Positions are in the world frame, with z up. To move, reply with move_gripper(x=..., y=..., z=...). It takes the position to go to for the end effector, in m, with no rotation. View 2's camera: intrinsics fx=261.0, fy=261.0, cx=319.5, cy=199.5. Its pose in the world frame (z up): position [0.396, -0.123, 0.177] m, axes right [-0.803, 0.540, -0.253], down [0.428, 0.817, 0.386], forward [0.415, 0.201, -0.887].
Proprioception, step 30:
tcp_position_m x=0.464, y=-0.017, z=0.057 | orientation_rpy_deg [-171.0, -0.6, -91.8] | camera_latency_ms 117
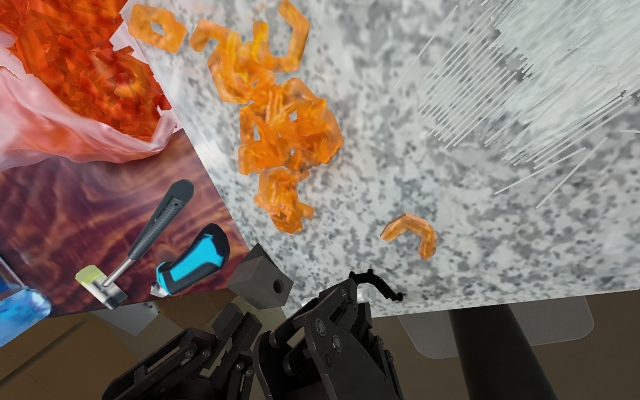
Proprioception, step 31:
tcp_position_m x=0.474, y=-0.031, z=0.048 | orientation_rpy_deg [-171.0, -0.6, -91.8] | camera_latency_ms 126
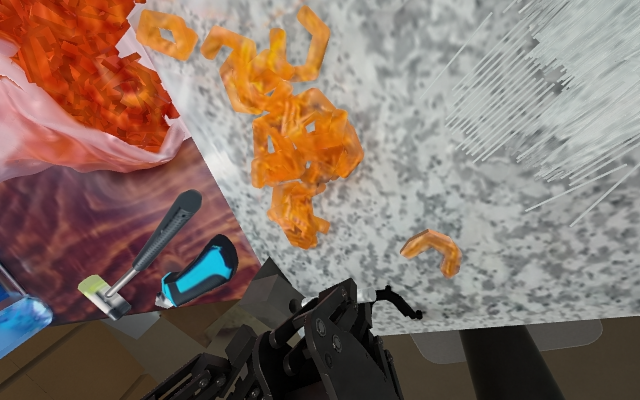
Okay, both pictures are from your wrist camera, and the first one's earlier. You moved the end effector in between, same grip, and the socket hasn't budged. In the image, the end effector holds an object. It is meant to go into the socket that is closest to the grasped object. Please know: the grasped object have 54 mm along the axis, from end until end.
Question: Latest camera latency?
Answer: 126 ms
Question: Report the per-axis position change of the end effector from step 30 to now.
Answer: x=0.010, y=-0.014, z=-0.009
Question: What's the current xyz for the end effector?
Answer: x=0.474, y=-0.031, z=0.048
